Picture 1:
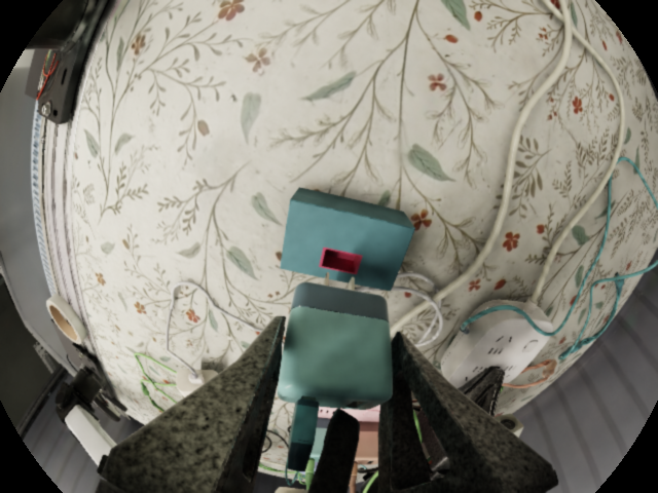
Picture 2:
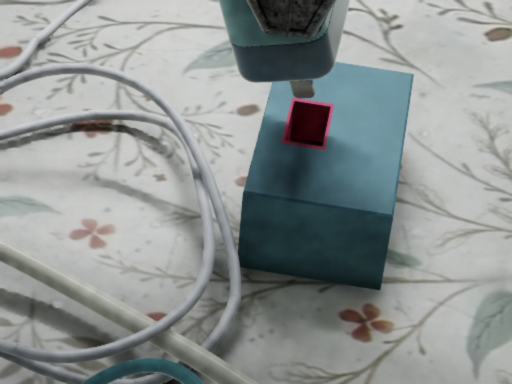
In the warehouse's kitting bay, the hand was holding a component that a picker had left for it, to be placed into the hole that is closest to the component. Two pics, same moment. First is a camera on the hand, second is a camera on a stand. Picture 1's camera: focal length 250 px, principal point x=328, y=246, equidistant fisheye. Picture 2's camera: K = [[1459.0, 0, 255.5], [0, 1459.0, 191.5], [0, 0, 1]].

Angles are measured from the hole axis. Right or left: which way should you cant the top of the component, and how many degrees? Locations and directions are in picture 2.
Right, 16 degrees
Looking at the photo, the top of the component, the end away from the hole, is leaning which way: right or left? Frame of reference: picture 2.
left
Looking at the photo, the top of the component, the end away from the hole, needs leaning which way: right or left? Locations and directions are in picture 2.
right
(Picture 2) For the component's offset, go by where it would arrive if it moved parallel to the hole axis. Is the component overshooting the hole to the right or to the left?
left
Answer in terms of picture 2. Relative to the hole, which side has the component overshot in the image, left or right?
Left
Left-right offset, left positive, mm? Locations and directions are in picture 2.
1 mm
